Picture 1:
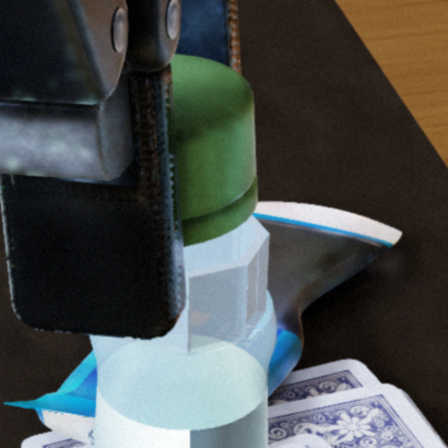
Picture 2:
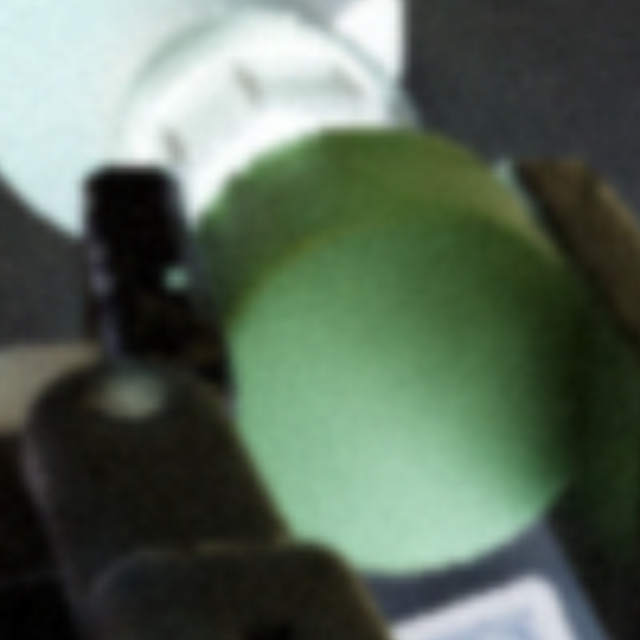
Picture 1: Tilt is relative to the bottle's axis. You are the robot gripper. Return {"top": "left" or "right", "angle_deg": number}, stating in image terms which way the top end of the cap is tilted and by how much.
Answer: {"top": "left", "angle_deg": 4}
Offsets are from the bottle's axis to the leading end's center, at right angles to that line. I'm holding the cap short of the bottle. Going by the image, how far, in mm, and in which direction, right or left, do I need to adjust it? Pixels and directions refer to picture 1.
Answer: 4 mm, right
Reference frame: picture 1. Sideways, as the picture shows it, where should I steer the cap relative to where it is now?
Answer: Further right
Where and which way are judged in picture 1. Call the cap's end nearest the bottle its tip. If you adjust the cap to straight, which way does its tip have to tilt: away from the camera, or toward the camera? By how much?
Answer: Away from the camera, 4 degrees
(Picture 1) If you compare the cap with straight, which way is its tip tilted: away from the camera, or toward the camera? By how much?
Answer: Toward the camera, 4 degrees
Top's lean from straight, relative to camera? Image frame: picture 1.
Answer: 4° away from the camera.
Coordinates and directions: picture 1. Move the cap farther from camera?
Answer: Yes
